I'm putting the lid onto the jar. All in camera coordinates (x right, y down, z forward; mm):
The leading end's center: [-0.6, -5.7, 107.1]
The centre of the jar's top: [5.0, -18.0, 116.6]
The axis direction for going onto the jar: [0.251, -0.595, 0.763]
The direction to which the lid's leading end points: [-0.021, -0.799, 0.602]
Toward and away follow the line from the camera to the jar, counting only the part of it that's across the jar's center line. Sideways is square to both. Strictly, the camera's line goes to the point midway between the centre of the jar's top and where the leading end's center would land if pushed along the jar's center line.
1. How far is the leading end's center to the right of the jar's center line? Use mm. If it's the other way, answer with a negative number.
-0.2
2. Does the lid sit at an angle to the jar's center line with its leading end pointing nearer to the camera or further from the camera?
Nearer
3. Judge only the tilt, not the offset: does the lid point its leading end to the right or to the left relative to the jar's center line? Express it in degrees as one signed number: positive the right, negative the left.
-20
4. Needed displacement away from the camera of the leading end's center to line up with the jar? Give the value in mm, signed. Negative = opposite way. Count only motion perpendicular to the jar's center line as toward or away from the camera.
-4.2
